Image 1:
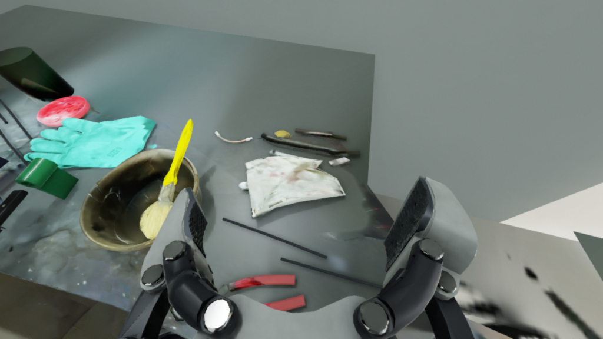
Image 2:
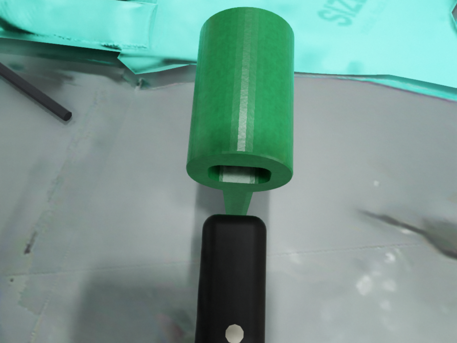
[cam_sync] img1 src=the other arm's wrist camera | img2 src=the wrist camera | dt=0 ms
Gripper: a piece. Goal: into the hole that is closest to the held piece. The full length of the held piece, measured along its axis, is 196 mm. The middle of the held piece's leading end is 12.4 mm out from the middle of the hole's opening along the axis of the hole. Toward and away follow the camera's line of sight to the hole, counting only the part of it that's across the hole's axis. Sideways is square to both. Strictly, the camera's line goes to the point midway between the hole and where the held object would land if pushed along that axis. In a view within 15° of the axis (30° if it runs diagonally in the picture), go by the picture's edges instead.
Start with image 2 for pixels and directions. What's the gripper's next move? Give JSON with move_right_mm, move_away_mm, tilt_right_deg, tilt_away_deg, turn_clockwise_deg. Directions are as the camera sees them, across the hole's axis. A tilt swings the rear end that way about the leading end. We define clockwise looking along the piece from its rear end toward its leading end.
{"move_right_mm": 0.5, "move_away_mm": -0.1, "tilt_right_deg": -1, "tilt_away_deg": 1, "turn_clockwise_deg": 0}
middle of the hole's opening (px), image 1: (27, 184)
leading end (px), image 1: (22, 190)
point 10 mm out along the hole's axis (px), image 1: (23, 189)
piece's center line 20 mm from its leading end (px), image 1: (12, 201)
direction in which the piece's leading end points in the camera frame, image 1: [0.00, -0.83, 0.56]
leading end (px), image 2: (235, 217)
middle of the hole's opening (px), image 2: (239, 174)
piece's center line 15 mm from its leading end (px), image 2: (232, 273)
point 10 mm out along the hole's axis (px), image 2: (237, 209)
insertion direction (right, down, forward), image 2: [0.06, -0.93, 0.37]
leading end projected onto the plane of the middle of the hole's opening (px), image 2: (237, 174)
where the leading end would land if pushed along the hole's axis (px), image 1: (27, 184)
